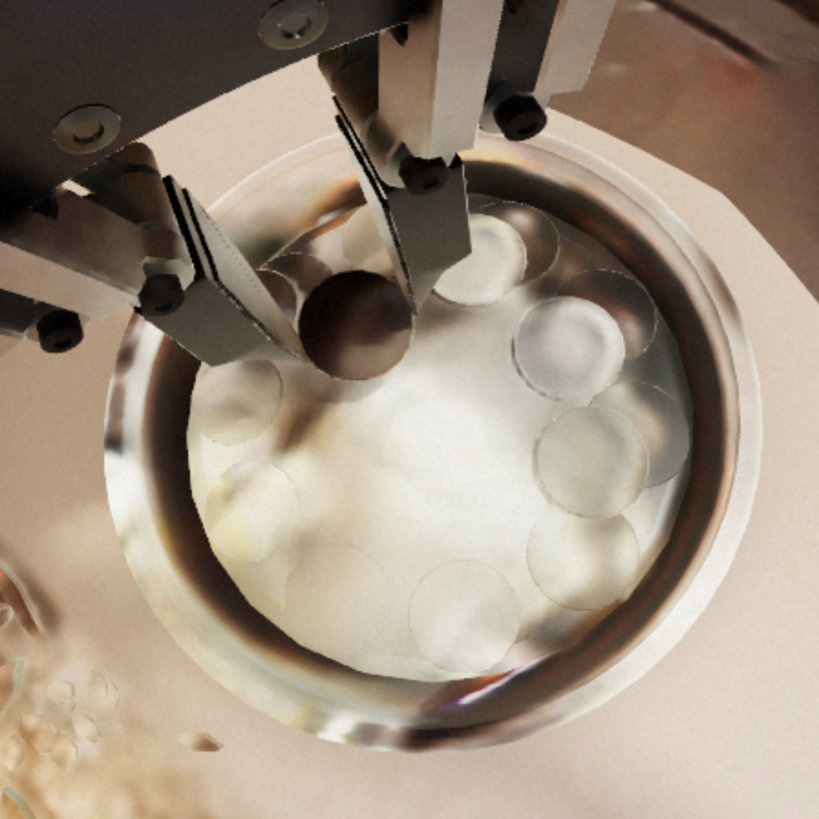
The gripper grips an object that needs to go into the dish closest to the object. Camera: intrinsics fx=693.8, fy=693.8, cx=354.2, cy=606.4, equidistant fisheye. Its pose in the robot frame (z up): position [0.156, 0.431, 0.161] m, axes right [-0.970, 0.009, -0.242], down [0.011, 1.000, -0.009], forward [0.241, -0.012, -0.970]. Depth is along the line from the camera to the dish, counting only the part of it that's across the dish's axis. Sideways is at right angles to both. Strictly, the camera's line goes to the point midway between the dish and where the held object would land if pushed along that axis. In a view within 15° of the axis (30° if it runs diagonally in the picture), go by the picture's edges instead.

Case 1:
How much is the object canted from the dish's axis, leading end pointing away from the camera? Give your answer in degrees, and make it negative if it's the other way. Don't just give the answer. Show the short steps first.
If it were straight, the object would be seen about 27° from end-on
It's seen about 17° from end-on
Its tail end leans 27 - 17 = 10° closer to the camera, so its leading end points farther from the camera
So: 10
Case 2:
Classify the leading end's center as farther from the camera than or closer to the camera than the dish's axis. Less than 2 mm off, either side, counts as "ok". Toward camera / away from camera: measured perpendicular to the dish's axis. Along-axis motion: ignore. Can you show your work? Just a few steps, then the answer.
Leading end at [356, 326], dish at [409, 392]
Gap along the axis ≈ 3.5 mm
Pushed straight in, it lands at [360, 332]
Its miss has a component of 76.7 px farther from the camera
Scale that way ≈ 4.27 px/mm
Offset = 76.7 / 4.27 = 18.0 mm
So: Farther
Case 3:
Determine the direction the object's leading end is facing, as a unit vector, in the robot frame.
[0.09, -0.15, -0.98]
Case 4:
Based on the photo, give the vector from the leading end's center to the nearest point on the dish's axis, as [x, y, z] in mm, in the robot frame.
[-10.4, 14.8, 0.0]
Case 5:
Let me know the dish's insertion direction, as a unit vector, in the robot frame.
[0.00, 0.00, -1.00]
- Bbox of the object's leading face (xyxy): [299, 272, 414, 381]
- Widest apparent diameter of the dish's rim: 622 px
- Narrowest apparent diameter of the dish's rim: 591 px
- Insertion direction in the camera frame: [0.24, 0.01, 0.97]
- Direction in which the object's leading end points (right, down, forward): [0.15, -0.14, 0.98]
